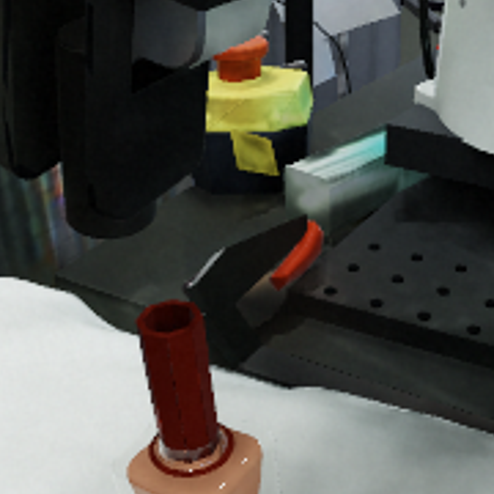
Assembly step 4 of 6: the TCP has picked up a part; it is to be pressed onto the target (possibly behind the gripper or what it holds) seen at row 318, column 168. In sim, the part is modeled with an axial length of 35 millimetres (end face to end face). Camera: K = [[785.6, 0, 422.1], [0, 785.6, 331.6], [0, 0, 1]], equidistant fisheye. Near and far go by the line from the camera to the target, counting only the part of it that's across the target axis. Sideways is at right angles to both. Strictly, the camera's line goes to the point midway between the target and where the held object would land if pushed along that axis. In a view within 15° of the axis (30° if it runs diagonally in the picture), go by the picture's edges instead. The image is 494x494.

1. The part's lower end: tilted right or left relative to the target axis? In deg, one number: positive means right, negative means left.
-6
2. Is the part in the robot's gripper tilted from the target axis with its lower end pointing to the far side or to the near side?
Far side
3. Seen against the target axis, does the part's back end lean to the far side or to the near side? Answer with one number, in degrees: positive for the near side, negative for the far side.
10
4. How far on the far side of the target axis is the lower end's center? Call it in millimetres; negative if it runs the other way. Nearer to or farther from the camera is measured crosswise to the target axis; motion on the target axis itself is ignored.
7.8
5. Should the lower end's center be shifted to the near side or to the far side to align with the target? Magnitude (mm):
Near side, 7.8 mm
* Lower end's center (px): (110, 212)
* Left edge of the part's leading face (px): (64, 216)
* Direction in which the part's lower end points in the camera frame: [-0.20, 0.72, 0.66]
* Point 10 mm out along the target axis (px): (161, 271)
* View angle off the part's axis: 55°
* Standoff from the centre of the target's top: 19.4 mm
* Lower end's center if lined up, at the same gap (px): (155, 224)
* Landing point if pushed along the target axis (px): (126, 303)
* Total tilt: 12°
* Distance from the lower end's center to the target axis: 10.9 mm
